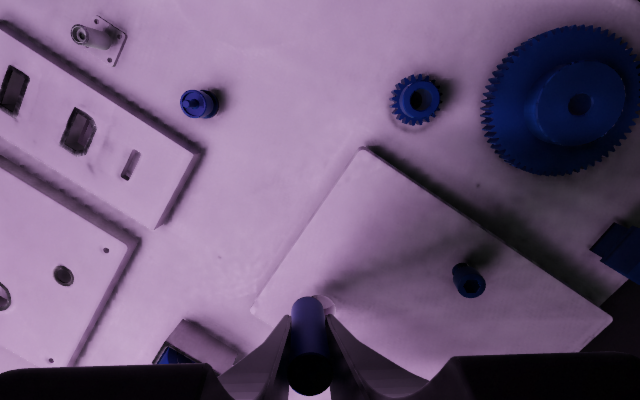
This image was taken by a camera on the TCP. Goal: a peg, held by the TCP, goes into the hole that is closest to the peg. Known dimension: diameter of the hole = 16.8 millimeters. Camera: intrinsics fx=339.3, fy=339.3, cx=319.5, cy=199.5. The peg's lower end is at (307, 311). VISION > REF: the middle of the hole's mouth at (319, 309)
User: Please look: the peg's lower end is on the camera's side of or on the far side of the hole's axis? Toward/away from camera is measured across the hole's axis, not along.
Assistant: camera's side

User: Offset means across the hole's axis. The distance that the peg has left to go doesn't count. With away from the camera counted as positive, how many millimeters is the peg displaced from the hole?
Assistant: -7.6 mm

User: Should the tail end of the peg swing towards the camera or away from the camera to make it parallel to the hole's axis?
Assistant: away

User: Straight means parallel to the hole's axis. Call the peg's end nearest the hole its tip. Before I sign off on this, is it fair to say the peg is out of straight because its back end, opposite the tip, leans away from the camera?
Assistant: No

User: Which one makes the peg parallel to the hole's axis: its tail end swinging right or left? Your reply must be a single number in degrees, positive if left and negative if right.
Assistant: 7

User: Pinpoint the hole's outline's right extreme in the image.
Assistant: (335, 312)

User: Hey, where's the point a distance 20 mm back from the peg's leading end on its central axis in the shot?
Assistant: (308, 332)

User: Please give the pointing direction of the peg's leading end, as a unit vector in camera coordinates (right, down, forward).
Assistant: [-0.06, -0.10, 0.99]

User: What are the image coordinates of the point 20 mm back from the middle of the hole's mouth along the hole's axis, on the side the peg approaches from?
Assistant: (315, 333)

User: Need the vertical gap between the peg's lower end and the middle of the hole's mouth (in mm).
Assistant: 15.2

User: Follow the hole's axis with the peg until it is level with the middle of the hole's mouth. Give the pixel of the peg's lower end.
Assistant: (311, 294)

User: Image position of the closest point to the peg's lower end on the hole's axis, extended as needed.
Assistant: (316, 327)

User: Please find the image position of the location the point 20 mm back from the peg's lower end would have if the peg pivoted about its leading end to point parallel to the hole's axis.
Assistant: (301, 339)
